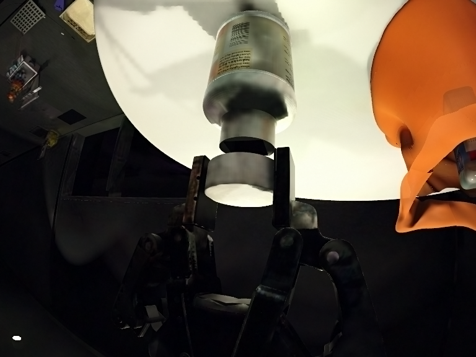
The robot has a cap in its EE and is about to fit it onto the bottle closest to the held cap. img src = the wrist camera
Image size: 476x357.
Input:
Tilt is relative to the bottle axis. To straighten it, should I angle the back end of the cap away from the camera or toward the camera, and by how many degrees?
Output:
Away from the camera, 6 degrees
